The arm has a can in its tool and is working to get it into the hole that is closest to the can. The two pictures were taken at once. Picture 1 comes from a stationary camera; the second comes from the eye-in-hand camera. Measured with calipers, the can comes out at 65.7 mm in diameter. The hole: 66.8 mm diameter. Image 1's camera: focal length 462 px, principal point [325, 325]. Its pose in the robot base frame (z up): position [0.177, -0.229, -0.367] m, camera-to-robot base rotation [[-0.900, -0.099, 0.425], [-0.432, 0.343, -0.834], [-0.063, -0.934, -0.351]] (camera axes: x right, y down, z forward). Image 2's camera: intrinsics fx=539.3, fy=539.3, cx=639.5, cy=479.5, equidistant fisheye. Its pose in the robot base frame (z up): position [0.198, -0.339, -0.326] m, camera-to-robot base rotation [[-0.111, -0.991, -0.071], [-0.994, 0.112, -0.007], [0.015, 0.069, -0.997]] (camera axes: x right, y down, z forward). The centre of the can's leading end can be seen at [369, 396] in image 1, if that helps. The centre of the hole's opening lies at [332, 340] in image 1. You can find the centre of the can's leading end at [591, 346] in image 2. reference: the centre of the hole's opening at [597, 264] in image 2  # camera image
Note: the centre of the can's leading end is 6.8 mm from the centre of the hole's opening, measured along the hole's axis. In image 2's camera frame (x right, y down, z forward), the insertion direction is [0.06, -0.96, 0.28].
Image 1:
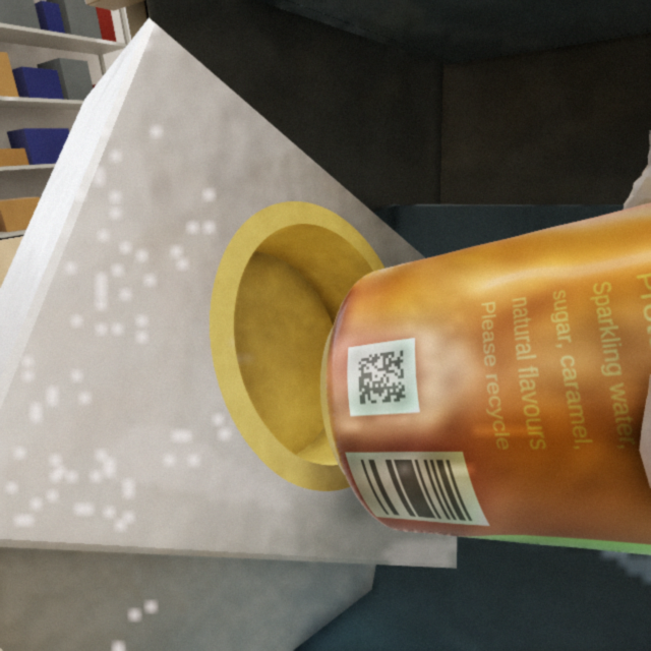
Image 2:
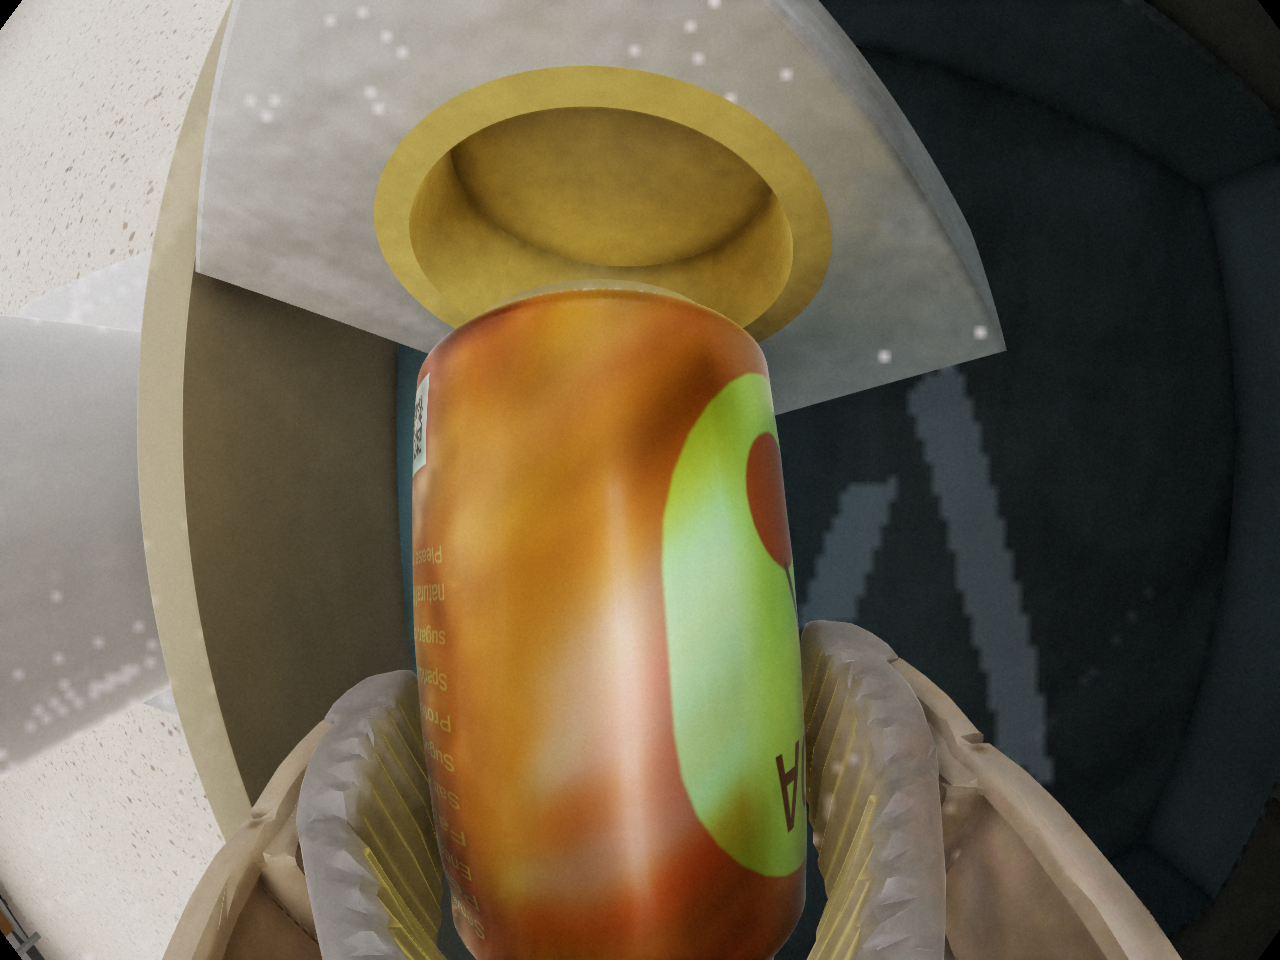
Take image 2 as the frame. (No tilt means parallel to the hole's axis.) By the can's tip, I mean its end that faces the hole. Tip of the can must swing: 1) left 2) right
2
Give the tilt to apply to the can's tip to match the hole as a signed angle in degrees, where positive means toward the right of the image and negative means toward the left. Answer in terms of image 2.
+8°
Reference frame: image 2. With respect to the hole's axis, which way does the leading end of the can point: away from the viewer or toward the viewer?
Toward
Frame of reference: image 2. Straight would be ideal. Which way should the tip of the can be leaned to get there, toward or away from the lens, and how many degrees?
Away from the lens, 3°
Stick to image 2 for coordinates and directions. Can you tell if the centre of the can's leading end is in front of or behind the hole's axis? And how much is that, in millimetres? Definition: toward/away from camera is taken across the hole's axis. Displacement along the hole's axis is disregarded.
Behind, 17.3 mm
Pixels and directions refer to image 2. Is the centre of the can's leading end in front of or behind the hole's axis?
Behind
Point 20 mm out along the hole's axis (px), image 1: [391, 328]
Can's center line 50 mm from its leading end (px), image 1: [575, 380]
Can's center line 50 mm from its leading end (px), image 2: [605, 609]
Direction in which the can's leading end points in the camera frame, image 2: [-0.07, -0.97, 0.21]
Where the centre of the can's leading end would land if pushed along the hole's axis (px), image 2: [594, 317]
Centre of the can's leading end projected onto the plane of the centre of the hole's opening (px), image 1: [350, 398]
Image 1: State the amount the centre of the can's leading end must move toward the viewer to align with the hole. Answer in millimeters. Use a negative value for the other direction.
4.1
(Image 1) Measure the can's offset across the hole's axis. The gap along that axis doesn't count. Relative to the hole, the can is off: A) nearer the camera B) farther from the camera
B
